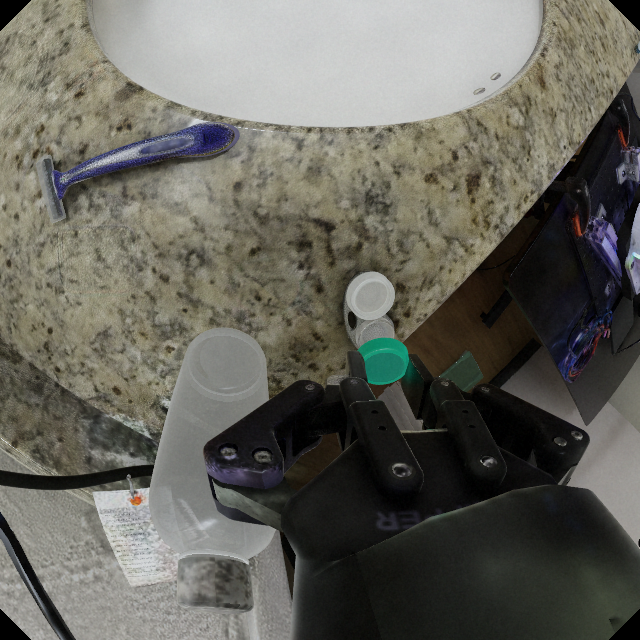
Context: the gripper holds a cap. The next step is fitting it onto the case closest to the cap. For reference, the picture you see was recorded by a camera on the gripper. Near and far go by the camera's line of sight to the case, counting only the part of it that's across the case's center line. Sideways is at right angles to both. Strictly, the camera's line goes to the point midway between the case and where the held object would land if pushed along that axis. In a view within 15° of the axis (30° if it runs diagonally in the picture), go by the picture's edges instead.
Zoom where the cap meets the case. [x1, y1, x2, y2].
[300, 260, 440, 400]
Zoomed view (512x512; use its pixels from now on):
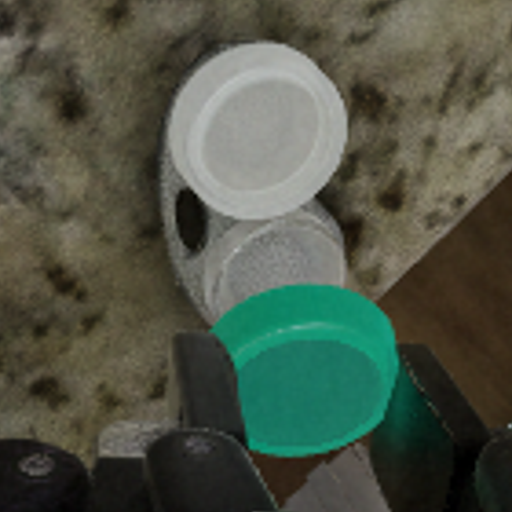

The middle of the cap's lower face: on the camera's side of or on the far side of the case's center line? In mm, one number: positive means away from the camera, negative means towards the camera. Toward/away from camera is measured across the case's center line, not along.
-14

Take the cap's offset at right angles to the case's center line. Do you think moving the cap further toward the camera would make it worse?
Yes

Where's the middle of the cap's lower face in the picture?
(298, 356)

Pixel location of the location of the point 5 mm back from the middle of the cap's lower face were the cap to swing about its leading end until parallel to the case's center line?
(309, 374)

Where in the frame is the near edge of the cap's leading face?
(254, 293)

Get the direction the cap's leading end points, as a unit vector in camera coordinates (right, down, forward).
[0.04, -0.62, 0.79]

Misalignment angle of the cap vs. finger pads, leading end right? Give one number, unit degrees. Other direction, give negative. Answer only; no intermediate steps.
0

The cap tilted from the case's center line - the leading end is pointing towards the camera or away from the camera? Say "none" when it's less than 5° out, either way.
none

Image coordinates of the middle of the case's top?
(280, 285)

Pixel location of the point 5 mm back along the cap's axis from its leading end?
(301, 379)

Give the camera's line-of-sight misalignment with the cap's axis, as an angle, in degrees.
46°

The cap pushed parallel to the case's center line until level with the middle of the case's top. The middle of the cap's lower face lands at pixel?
(228, 249)
